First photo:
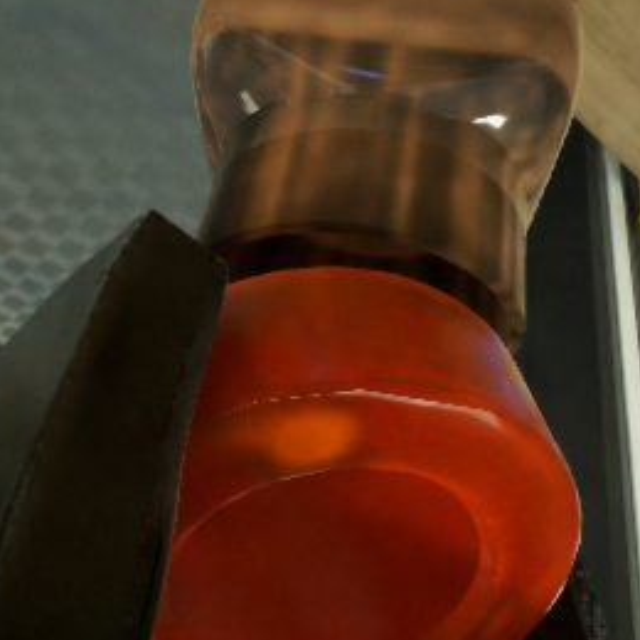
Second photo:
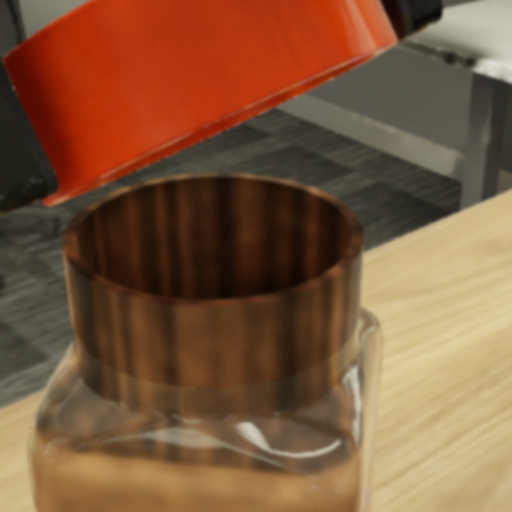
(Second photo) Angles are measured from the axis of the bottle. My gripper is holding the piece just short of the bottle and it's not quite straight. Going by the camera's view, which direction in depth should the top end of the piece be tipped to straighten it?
Toward the camera
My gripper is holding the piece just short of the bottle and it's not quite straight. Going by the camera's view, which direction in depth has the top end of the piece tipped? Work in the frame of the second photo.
Away from the camera
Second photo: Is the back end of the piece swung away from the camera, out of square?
Yes
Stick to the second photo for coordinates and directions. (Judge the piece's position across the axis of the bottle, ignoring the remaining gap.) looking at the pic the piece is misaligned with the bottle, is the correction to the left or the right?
to the left
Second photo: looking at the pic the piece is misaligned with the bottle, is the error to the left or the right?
to the right
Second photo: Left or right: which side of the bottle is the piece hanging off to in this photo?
right
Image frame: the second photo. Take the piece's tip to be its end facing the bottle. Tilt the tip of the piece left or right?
Left
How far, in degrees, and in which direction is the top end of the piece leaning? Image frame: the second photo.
23° to the left
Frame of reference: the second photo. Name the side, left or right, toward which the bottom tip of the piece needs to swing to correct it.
left
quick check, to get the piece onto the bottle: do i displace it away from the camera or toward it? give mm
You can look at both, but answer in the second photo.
away from the camera, 2.0 mm
